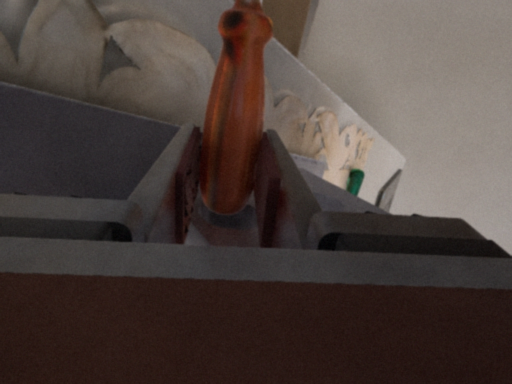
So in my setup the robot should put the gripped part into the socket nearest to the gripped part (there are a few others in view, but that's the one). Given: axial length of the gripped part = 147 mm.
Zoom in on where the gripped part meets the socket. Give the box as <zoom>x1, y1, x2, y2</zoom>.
<zoom>70, 80, 340, 350</zoom>
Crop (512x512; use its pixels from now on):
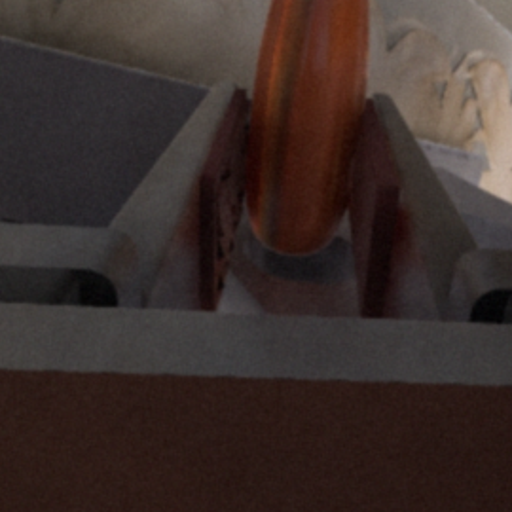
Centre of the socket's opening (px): (307, 253)
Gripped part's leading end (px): (291, 246)
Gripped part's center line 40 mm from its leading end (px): (316, 37)
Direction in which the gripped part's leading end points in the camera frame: [-0.15, 0.91, 0.39]
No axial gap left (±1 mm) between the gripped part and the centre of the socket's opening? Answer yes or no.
Yes
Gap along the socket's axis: 0.2 mm
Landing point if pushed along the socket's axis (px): (291, 247)
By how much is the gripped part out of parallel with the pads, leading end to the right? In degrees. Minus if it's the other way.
-3
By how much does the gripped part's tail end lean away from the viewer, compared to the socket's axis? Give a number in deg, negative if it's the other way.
-2
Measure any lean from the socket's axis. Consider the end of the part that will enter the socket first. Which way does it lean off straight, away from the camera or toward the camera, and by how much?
Away from the camera, 2°
